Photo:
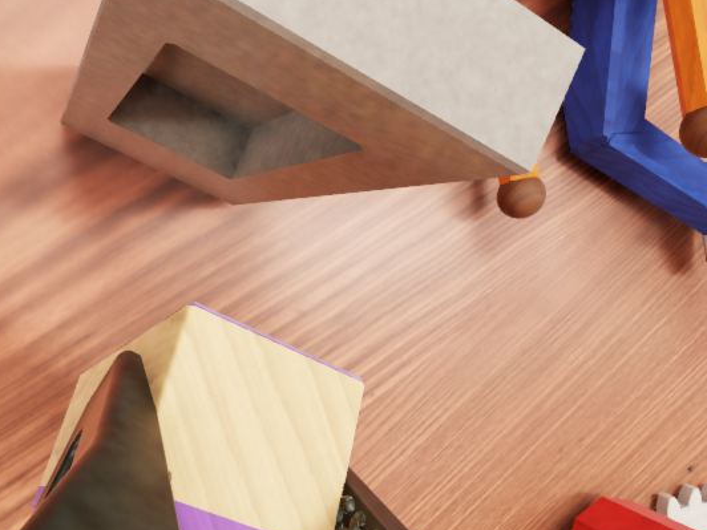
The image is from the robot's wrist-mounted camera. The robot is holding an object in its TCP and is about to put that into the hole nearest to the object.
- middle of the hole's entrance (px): (208, 131)
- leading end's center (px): (197, 374)
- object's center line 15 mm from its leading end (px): (174, 449)
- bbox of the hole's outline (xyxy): [106, 40, 366, 179]
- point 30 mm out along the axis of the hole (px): (148, 278)
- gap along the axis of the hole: 43 mm
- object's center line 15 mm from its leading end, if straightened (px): (167, 446)
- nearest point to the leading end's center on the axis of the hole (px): (122, 342)
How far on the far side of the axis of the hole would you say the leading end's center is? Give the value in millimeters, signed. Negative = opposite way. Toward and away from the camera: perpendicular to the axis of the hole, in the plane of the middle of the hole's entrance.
-1
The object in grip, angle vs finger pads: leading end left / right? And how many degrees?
0 degrees
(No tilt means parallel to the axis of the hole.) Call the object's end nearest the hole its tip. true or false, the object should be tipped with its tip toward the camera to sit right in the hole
true
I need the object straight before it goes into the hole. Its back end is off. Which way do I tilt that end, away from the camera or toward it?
Away from the camera.
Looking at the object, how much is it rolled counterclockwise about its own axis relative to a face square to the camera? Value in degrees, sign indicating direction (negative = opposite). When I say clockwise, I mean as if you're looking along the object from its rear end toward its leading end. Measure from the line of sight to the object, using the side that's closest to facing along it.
-20
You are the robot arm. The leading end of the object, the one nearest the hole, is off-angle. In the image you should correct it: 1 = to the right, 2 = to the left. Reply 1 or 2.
1
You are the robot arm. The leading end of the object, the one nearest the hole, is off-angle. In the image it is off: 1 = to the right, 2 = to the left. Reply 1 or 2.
2
